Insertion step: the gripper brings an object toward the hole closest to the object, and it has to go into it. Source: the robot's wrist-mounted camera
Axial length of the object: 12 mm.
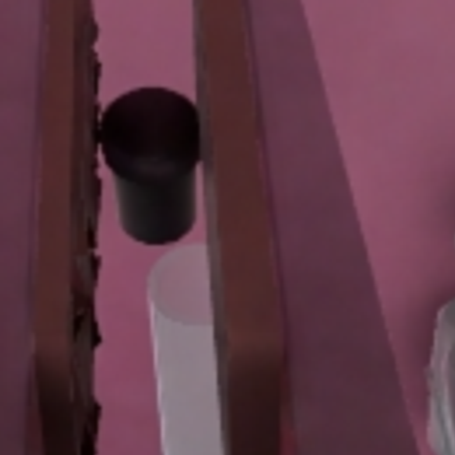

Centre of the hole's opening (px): (200, 284)
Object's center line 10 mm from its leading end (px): (151, 133)
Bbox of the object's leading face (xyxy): [117, 180, 197, 245]
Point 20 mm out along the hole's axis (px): (188, 118)
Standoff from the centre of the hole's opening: 9.1 mm
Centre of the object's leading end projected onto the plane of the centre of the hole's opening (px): (163, 284)
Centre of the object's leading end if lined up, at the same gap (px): (195, 212)

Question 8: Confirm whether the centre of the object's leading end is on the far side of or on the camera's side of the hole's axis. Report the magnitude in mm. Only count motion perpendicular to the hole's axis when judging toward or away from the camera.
Far side, 0.2 mm

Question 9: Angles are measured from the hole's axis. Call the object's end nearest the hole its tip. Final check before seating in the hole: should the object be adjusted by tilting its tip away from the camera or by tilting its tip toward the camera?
It should be adjusted by tilting its tip 4° toward the camera.

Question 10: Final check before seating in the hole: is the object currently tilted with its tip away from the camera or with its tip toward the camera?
It is tilted with its tip 4° away from the camera.
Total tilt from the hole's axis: 4°
